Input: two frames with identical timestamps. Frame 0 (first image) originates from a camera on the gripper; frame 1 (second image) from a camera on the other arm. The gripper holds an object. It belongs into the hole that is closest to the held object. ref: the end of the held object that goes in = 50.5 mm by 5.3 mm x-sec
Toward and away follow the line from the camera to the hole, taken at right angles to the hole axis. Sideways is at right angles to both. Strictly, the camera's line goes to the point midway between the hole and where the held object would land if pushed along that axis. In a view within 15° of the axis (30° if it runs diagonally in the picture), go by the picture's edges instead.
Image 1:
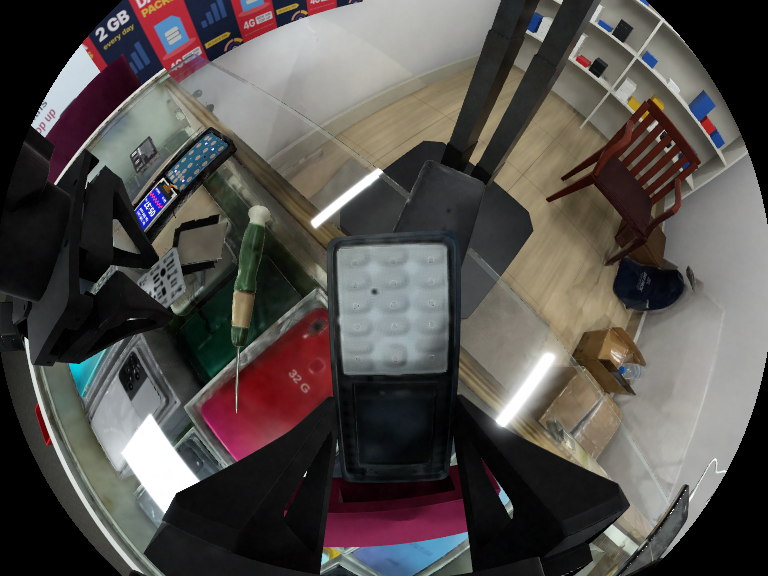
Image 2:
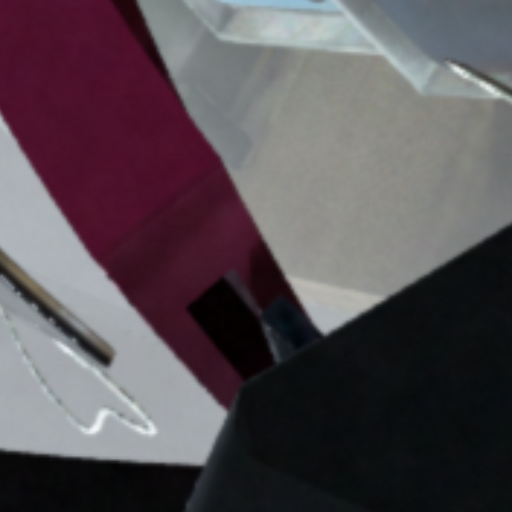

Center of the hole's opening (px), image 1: x=396, y=491
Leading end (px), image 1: x=395, y=479
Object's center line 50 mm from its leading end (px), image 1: x=393, y=392
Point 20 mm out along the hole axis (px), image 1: x=396, y=465
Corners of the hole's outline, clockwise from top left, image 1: x=339, y=486, x=450, y=475, x=455, y=489, x=338, y=502
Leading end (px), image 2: x=286, y=355
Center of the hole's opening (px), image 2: x=252, y=346
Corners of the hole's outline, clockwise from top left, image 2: x=185, y=308, x=233, y=267, x=307, y=375, x=269, y=410
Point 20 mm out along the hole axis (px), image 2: x=334, y=440
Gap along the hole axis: 5.0 mm
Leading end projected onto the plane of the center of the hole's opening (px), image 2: x=266, y=332
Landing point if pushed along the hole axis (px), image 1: x=395, y=485
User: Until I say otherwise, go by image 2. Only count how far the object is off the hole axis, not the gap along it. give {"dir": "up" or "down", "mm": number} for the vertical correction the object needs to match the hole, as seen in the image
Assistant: {"dir": "down", "mm": 3.7}
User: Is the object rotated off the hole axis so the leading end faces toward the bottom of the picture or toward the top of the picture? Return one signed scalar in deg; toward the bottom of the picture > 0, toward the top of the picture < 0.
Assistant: 5
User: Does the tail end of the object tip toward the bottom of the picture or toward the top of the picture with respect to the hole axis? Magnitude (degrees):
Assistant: Up, 5°
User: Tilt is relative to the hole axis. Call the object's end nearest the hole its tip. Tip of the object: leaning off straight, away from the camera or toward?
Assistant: Toward
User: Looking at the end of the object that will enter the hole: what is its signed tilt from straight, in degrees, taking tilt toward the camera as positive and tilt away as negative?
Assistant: 2°
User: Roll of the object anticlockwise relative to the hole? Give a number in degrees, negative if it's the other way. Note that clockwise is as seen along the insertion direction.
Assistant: -6
